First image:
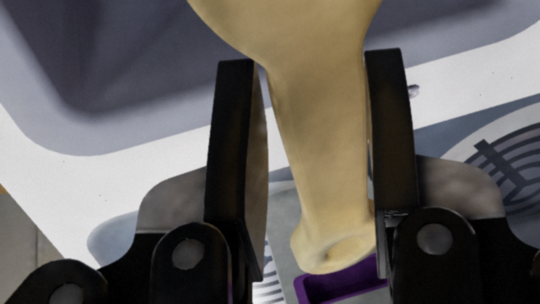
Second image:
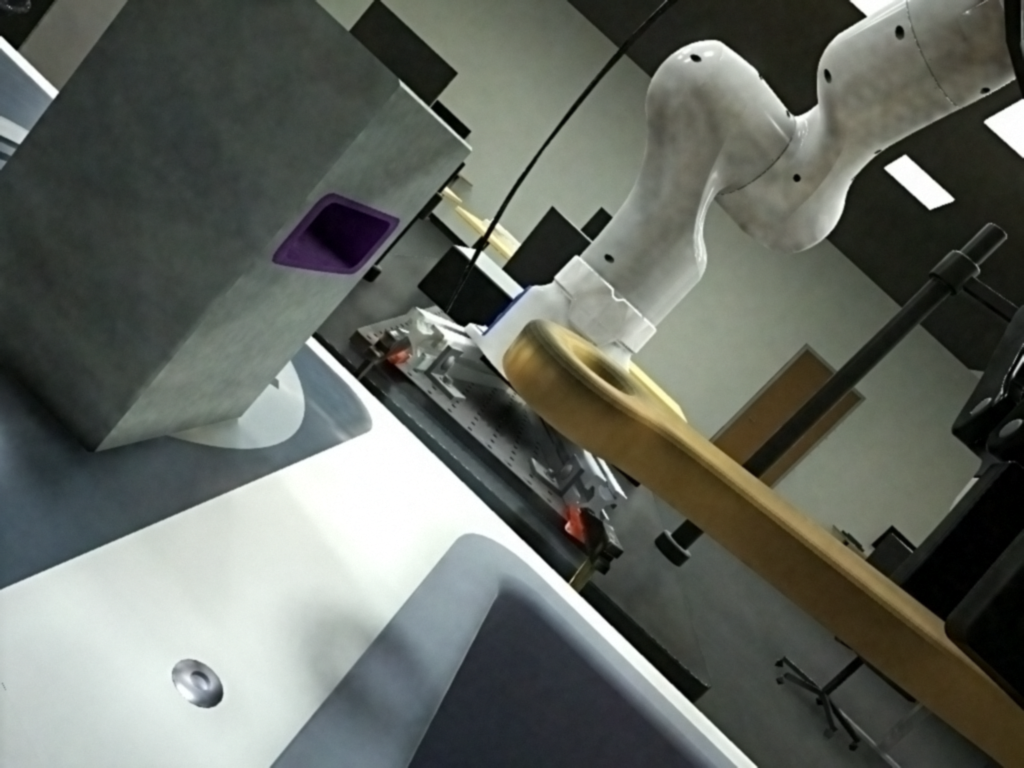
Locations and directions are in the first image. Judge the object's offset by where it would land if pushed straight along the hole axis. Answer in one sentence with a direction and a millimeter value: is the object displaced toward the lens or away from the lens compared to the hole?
It is displaced 8.4 mm toward the lens.
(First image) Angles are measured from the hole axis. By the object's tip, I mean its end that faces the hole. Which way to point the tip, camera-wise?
Toward the camera.
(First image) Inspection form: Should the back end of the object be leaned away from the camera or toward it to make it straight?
The back end should be leaned 5° away from the camera.
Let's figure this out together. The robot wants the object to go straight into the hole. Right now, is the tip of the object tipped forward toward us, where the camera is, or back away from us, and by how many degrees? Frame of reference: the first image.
Back away from us, 5 degrees.
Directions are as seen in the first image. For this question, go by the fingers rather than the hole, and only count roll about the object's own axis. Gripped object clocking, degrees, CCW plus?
+21°
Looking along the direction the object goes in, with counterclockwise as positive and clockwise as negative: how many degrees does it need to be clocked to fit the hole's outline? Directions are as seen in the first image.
-6°
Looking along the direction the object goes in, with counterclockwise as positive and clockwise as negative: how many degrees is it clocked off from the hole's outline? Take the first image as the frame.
6°
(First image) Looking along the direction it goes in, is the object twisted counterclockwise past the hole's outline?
Yes.
